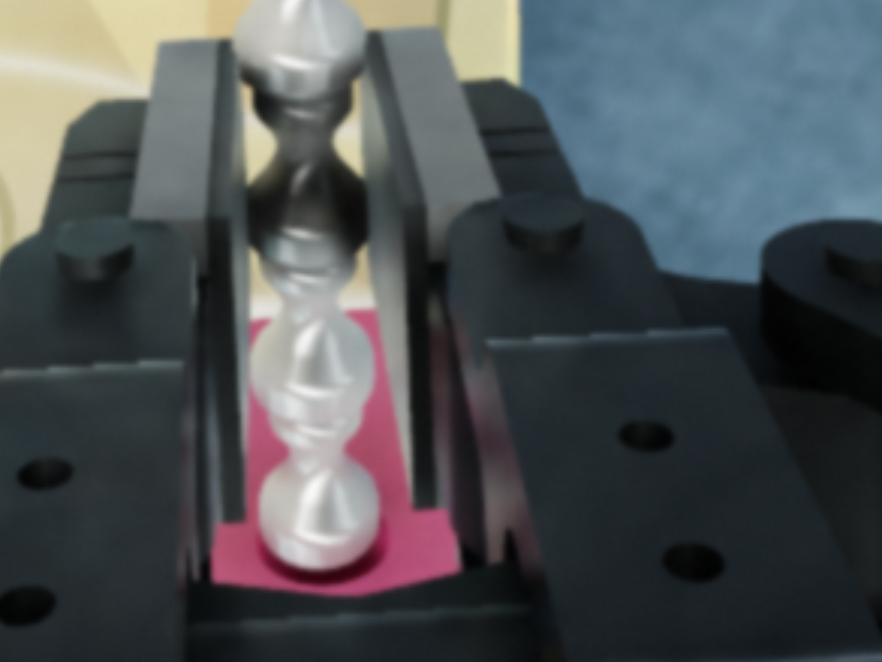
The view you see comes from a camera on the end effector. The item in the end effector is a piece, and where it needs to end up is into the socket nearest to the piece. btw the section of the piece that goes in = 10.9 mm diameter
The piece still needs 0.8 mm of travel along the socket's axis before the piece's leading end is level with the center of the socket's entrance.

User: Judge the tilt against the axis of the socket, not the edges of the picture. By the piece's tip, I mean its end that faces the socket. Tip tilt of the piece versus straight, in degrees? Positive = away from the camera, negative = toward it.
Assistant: +6°

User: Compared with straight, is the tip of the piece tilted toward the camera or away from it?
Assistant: The tip is tilted 6° away from the camera.

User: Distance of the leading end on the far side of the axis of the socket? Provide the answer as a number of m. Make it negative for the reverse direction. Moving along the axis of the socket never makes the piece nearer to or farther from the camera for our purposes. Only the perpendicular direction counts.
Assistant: 0.0002

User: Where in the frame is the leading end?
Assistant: (319, 529)

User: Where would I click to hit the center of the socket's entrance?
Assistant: (323, 538)

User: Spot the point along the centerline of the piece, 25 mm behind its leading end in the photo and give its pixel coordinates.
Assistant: (311, 301)

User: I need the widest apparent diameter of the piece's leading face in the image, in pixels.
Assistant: 119

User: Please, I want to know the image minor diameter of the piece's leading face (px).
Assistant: 90

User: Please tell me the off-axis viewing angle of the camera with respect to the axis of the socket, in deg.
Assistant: 52

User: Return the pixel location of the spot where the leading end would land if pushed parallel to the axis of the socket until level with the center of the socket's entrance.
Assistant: (320, 537)
